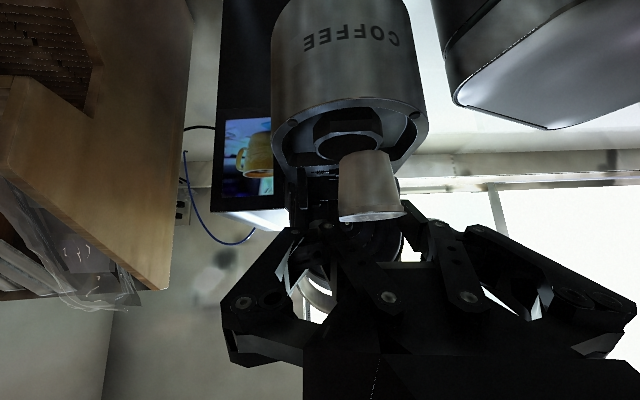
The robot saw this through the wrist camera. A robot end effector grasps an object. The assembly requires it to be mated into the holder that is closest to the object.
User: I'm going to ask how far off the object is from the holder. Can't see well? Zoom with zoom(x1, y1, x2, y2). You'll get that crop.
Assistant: zoom(300, 90, 460, 250)
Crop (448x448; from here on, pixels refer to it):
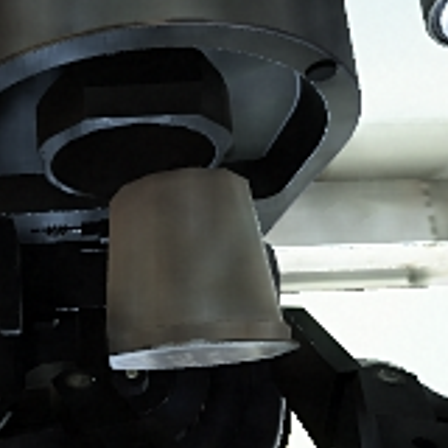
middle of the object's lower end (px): (178, 194)
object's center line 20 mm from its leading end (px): (185, 266)
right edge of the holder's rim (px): (215, 151)
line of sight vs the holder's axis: 64°
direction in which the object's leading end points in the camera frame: [-0.06, -0.98, 0.20]
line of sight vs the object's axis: 69°
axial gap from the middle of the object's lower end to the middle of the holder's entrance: 12.7 mm
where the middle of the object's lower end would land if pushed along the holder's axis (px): (173, 151)
